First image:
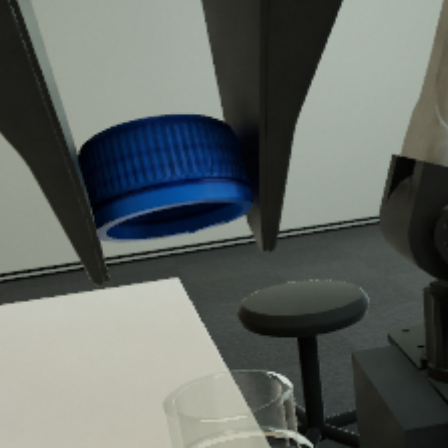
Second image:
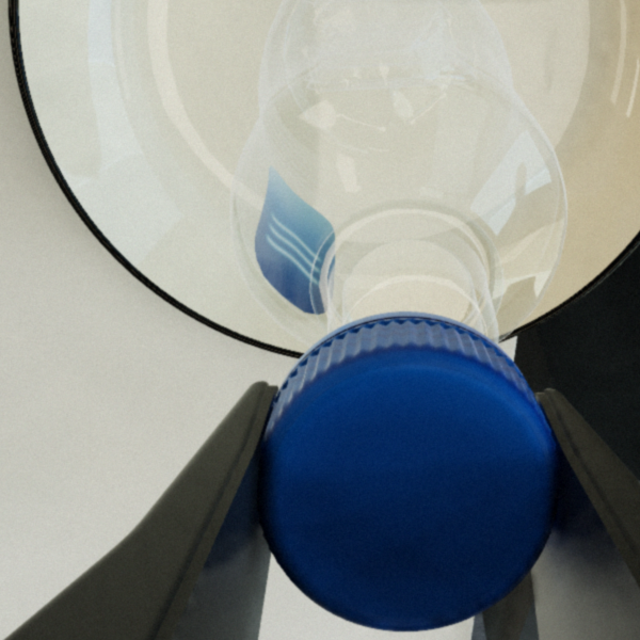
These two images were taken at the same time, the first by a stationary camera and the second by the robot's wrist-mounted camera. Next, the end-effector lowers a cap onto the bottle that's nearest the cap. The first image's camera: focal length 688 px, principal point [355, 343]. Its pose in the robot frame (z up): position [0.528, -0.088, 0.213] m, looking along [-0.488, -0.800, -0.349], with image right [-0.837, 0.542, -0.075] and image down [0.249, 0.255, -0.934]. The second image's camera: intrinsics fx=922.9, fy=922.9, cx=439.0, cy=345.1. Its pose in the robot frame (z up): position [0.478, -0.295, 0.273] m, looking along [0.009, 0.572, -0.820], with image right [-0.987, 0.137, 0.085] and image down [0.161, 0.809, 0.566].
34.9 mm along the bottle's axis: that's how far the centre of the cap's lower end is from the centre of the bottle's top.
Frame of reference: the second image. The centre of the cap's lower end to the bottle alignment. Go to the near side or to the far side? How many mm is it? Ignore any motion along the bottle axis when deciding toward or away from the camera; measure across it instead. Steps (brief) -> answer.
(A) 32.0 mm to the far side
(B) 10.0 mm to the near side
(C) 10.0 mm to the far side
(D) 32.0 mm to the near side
The second image: leading end at [404, 444], bottle at [413, 343]
The first image: leading end at [176, 221], bottle at [228, 393]
Let g be the gap along the axis, d the offset away from the second image's camera, and s the offset to the right in the second image
s ≈ -2.5 mm
In the second image it looks 11.6 mm out along the axis: 0.57 g + 0.82 d + 0.01 s = 11.6
In the first image it looks 35.6 mm out along the axis: 0.92 g - 0.38 d + 0.1 s = 35.6
Solving: g = 34.8 mm, d = -10.0 mm
Answer: C
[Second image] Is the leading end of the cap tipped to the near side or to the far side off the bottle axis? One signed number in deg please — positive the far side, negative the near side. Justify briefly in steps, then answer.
Leading end at [404, 444]
10 mm back along its center line: [408, 476]
If it were straight, that would be at [410, 504]
The difference has a component of 24.2 px to the near side
At about 6.81 px/mm, that's 24.2 / 6.81 = 3.6 mm
Its rear end leans asin(3.6 / 10) = 21° that way, so its leading end points to the far side
Answer: 21
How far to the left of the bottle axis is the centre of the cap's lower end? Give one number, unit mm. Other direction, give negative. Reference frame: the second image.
2.5
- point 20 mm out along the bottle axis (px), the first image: [213, 301]
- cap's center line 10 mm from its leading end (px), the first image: [164, 173]
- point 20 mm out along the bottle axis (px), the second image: [422, 426]
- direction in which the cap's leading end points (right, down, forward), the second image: [-0.07, -0.24, 0.97]
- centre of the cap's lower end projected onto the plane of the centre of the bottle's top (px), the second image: [392, 290]
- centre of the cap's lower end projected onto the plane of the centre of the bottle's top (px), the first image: [202, 380]
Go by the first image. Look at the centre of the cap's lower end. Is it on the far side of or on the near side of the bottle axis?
far side
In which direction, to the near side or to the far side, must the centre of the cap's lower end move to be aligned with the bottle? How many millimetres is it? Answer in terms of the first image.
9.0 mm to the near side
